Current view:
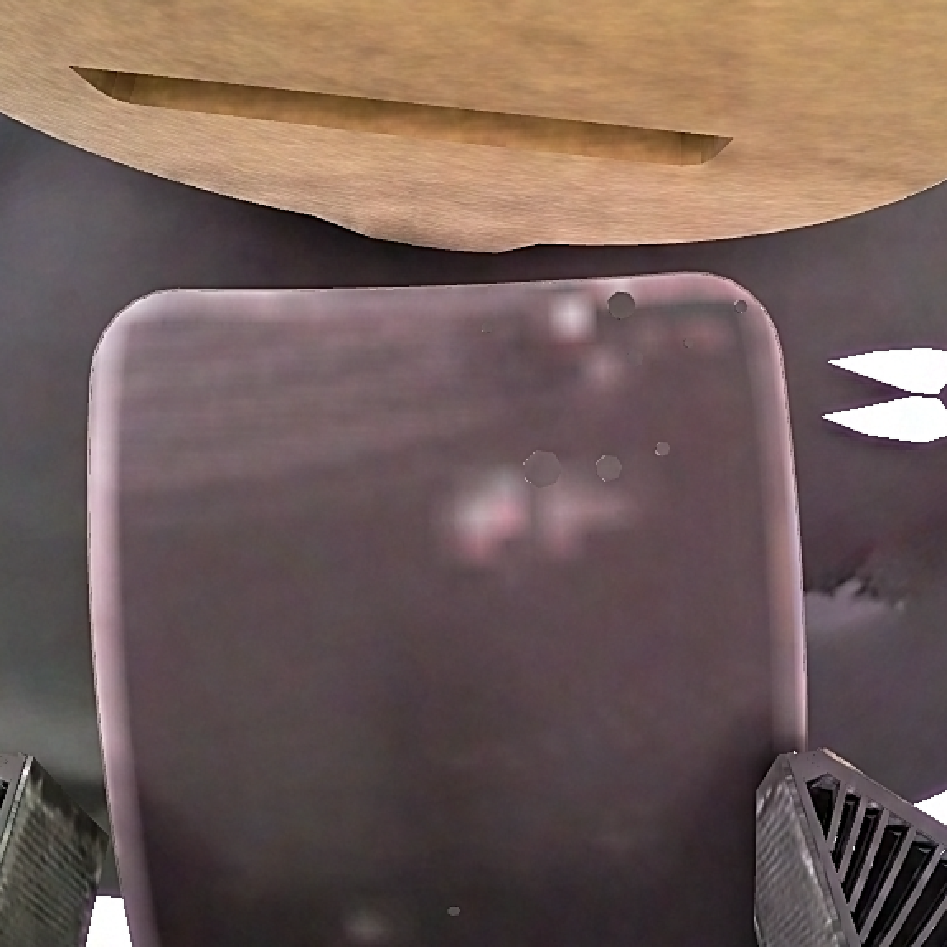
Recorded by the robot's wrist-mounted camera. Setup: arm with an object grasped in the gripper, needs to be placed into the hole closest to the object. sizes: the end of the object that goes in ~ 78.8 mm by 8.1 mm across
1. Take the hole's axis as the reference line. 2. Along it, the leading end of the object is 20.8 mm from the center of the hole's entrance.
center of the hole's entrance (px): [384, 118]
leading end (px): [432, 292]
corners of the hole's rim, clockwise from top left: [67, 65], [734, 137], [705, 168], [109, 101]
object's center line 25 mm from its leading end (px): [440, 511]
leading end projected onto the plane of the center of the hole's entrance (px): [455, 120]
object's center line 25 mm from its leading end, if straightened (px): [403, 507]
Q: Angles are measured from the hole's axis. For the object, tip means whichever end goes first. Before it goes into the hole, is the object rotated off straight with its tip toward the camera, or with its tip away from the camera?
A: It's rotated with its tip away from the camera.
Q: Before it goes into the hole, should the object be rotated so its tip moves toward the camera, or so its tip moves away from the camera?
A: It should be rotated so its tip moves toward the camera.
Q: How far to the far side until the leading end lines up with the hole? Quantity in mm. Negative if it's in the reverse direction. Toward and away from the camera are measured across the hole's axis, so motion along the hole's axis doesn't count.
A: 3
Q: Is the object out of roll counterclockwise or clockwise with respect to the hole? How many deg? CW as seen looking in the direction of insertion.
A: 2° clockwise
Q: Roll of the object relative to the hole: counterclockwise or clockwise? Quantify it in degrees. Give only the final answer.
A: 2° clockwise
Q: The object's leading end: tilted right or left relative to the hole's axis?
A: left
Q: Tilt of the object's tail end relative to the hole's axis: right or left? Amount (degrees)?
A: 9° right
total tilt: 11°
